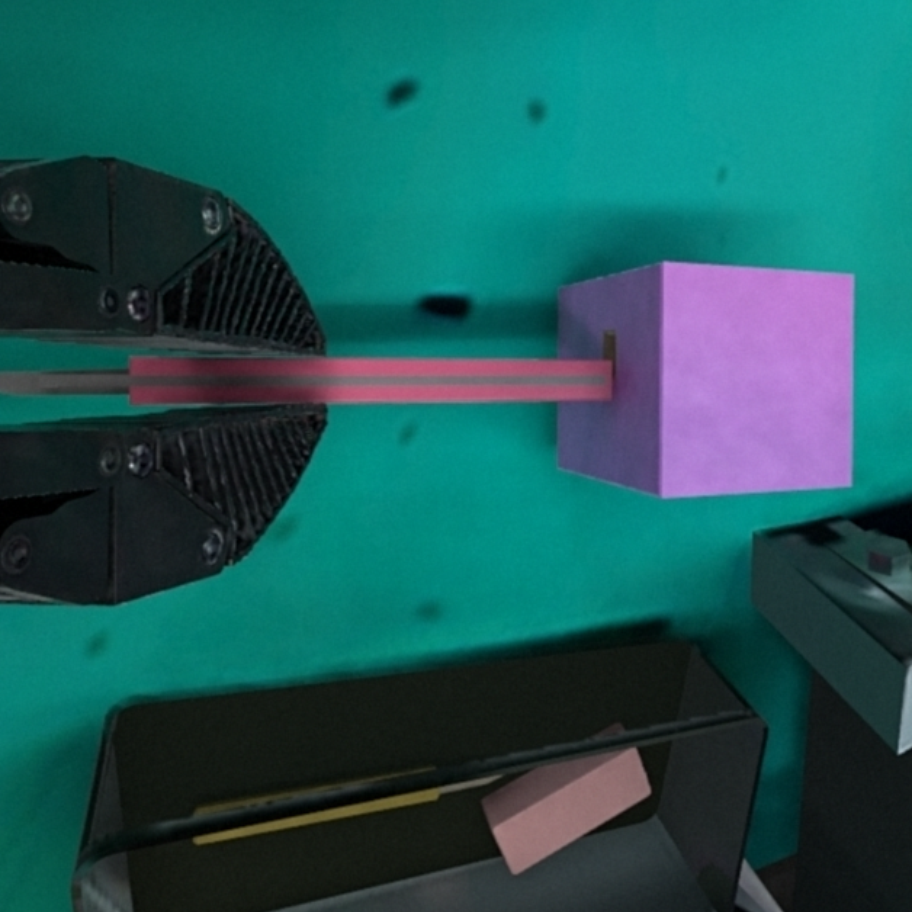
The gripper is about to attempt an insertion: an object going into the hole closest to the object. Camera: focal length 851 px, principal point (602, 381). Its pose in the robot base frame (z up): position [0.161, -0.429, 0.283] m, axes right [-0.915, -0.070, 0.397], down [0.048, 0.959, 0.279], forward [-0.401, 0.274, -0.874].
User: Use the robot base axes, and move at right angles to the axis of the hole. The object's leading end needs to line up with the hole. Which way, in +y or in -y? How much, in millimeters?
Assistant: -y, 6 mm

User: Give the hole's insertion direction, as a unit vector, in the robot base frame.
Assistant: [-1.00, 0.05, 0.00]

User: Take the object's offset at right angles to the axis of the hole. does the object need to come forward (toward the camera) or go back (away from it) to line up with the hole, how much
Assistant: back, 2 mm

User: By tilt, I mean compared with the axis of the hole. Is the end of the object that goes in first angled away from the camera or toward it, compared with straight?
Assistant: toward

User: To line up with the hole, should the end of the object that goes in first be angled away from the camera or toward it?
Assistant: away

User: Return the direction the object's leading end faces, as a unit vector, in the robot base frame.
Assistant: [-1.00, 0.03, 0.05]

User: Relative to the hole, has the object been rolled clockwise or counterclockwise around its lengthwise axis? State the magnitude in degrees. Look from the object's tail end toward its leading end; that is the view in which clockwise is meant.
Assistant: Clockwise, 1°

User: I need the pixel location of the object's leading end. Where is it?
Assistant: (608, 379)

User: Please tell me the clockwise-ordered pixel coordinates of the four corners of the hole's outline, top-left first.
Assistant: (603, 334), (615, 333), (615, 377), (603, 377)

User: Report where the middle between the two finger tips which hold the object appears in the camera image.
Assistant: (273, 380)

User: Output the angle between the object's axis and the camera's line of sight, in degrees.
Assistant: 68°

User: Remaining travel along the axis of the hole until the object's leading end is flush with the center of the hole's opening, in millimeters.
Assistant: 1 mm

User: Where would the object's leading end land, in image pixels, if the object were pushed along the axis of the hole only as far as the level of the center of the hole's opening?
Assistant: (613, 379)

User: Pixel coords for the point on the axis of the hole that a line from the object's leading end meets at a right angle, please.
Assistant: (605, 355)
